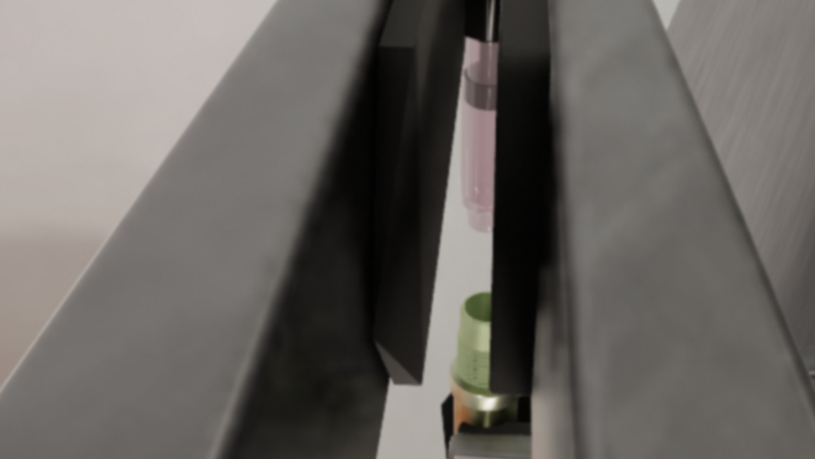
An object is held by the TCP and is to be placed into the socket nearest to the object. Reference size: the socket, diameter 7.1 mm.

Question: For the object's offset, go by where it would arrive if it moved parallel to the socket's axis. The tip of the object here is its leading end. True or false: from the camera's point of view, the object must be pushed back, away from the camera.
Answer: True

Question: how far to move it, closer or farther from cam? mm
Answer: farther, 6 mm

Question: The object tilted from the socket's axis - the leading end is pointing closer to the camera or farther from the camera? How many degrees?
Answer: 13 deg farther

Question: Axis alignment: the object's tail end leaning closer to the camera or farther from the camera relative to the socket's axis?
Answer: Closer
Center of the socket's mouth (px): x=488, y=306
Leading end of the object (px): x=486, y=218
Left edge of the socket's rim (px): x=464, y=306
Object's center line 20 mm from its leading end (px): x=489, y=93
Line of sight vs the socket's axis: 56 deg

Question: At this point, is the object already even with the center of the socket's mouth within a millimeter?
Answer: No
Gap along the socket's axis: 17 mm
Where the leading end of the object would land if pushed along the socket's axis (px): x=483, y=332
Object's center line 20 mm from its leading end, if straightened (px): x=490, y=78
